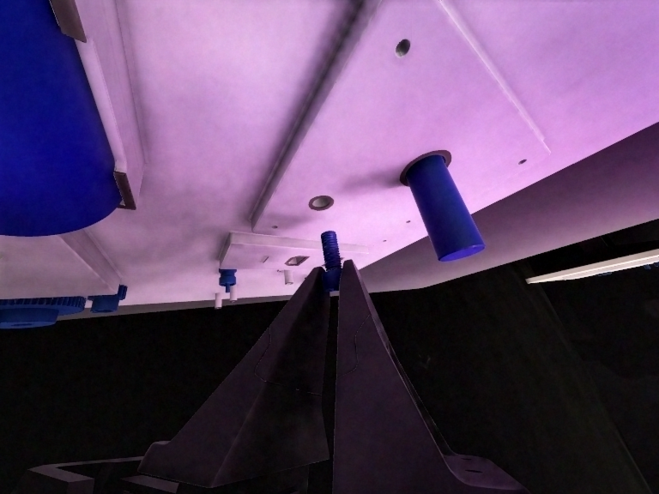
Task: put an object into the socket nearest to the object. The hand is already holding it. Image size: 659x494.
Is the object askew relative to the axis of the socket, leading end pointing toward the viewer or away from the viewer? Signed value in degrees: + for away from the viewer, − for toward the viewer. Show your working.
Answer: If it were straight, the object would be seen about 65° from end-on
It's seen about 66° from end-on
Its tail end leans 66 - 65 = 1° away from the viewer, so its leading end points toward the viewer
=> -1
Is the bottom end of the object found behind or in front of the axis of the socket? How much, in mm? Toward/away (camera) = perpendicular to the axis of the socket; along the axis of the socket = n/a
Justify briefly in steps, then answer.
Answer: Leading end at (328, 234), socket at (321, 203)
Gap along the axis ≈ 12.7 mm
Pushed straight in, it lands at (324, 212)
Its miss has a component of 9.9 px away from the viewer
Scale that way ≈ 1.05 px/mm
Offset = 9.9 / 1.05 = 9.4 mm
=> Behind, 9.4 mm
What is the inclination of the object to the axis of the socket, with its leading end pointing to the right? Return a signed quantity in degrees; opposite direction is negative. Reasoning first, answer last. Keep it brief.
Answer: Leading end at (328, 234)
20 mm back along its center line: (334, 271)
If it were straight, that would be at (335, 271)
The difference has a component of 0.6 px to the left
At about 2.09 px/mm, that's 0.6 / 2.09 = 0.3 mm
Its tail end leans asin(0.3 / 20) = 1° that way, so its leading end points to the right
=> +1
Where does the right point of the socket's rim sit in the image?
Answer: (330, 201)
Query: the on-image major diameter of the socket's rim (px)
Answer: 18 px
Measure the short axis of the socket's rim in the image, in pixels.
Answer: 10 px
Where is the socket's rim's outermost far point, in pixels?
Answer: (322, 208)
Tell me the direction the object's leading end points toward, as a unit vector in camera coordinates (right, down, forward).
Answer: [-0.16, -0.93, 0.34]
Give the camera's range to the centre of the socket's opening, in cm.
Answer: 10.5 cm
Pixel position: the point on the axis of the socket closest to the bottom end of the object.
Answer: (325, 226)
